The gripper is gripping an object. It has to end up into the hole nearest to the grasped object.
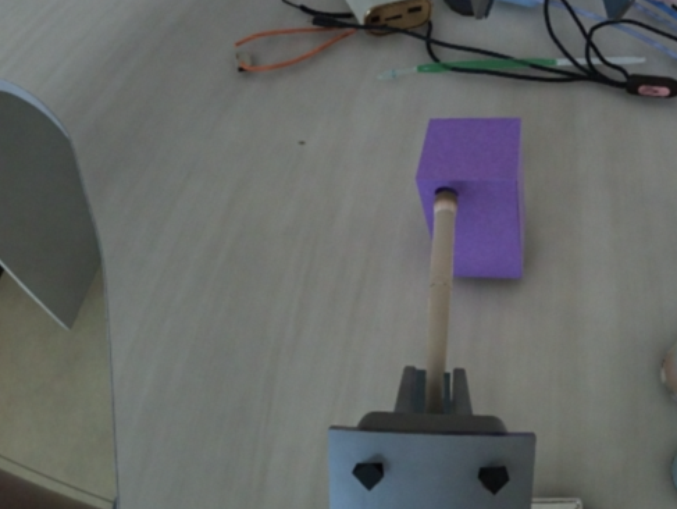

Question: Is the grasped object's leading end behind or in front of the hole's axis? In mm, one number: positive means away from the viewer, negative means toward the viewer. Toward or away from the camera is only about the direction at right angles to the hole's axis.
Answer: -6.5

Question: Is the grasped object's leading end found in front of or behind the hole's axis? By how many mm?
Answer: In front, 6.5 mm

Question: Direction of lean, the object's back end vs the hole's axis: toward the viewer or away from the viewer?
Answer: Toward

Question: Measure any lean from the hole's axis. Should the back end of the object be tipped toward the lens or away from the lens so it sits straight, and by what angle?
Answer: Away from the lens, 4°

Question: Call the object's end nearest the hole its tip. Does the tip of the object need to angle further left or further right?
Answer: Further right

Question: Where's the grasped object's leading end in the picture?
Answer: (446, 194)

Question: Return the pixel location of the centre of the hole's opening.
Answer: (446, 193)

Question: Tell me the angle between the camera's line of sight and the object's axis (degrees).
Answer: 45°

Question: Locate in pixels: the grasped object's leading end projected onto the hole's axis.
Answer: (444, 203)

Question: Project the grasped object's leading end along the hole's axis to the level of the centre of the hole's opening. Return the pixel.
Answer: (448, 184)

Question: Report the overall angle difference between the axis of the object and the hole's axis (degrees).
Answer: 6°
